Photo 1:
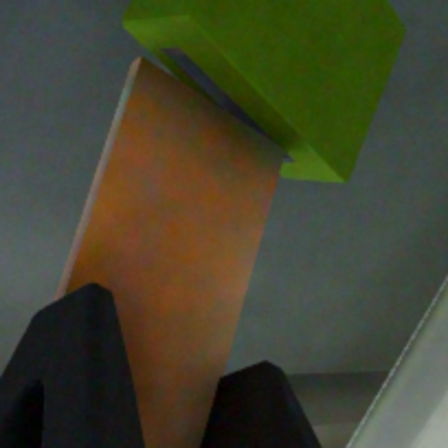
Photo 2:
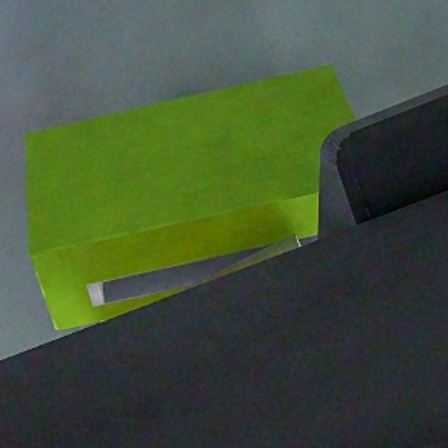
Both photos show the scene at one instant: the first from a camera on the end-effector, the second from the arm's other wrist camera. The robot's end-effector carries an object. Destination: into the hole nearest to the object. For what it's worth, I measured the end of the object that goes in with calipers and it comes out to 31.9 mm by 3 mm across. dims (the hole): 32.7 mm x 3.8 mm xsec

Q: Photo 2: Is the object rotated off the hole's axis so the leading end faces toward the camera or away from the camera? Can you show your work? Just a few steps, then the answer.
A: Leading end at (199, 289)
10 mm back along its center line: (206, 326)
If it were straight, that would be at (208, 334)
The difference has a component of 7.2 px toward the camera
At about 5.44 px/mm, that's 7.2 / 5.44 = 1.3 mm
Its rear end leans asin(1.3 / 10) = 7° that way, so its leading end points away from the camera
Answer: Away

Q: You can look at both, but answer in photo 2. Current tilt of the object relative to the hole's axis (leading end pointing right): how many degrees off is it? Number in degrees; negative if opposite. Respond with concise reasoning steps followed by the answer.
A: Leading end at (199, 289)
10 mm back along its center line: (206, 326)
If it were straight, that would be at (208, 334)
The difference has a component of 0.2 px left
At about 7.22 px/mm, that's 0.2 / 7.22 = 0.0 mm
Its rear end leans asin(0.0 / 10) = 0° that way
Answer: 0

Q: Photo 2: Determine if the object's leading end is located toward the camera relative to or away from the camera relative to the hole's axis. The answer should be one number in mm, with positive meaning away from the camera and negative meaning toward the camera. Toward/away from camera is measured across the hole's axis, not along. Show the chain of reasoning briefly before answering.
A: Photo 2: leading end at (199, 289), hole at (211, 269)
Photo 1: leading end at (212, 106), hole at (233, 110)
Let g be the gap along the axis, d the offset away from photo 2's camera, and s the offset to the right in photo 2
s ≈ -2.4 mm
In photo 2 it looks 2.5 mm out along the axis: 0.62 g + 0.79 d + 0.01 s = 2.5
In photo 1 it looks 0.8 mm out along the axis: 0.92 g + 0.27 d + 0.27 s = 0.8
Solving: g = 0.8 mm, d = 2.5 mm
Answer: 2.5

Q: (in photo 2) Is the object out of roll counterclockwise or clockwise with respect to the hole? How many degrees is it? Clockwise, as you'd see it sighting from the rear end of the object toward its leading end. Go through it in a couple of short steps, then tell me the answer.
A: Across its leading end, its midline runs from (104, 336) to (298, 240)
Matched to the hole, that would run from (92, 312) to (306, 266)
So it's rolled about 16° counterclockwise
Answer: Counterclockwise, 16 deg
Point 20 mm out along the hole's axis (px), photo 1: (190, 216)
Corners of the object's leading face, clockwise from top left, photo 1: (132, 61), (141, 55), (286, 148), (275, 152)
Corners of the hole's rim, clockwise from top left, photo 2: (98, 283), (321, 234), (324, 255), (104, 303)
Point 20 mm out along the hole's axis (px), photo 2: (232, 361)
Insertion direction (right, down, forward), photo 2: [-0.12, -0.70, 0.70]
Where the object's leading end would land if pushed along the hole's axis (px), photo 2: (198, 286)
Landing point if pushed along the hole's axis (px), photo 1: (214, 102)
